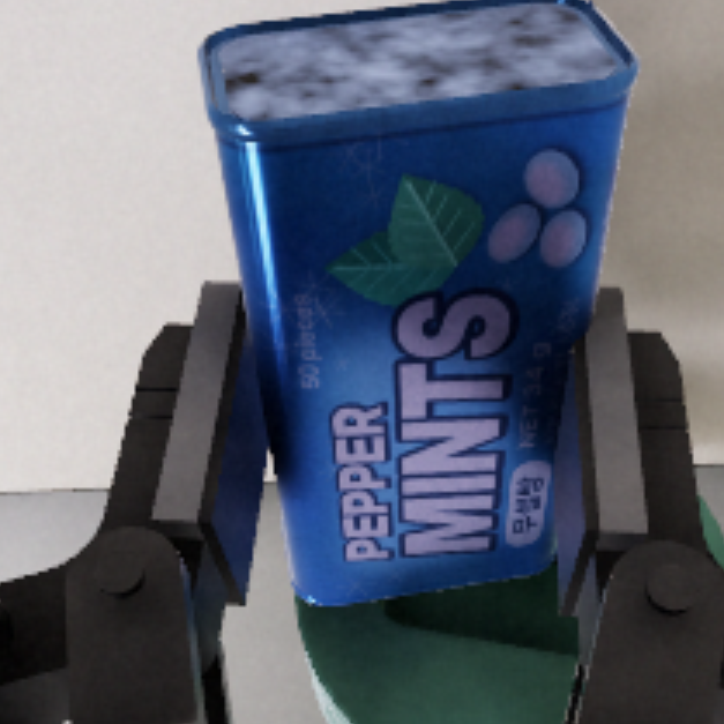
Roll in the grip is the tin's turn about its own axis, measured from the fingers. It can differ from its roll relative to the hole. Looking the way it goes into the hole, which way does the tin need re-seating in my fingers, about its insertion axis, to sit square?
Clockwise

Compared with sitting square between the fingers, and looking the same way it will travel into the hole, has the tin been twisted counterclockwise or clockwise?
counterclockwise

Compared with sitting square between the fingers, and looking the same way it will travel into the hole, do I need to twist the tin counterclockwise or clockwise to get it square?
clockwise

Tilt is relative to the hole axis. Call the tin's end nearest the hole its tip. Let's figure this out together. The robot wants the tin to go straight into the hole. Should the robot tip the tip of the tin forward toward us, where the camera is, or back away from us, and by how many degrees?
Back away from us, 10 degrees.

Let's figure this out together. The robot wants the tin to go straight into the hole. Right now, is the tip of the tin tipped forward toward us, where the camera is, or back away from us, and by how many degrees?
Forward toward us, 10 degrees.

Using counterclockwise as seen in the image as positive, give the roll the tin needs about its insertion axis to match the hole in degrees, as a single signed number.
-22

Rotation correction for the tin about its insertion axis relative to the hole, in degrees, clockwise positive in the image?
+22

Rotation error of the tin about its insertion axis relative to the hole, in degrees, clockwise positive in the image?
-22

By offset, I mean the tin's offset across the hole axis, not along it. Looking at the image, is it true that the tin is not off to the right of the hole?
Yes

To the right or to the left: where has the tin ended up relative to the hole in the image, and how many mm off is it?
To the left, 16.8 mm
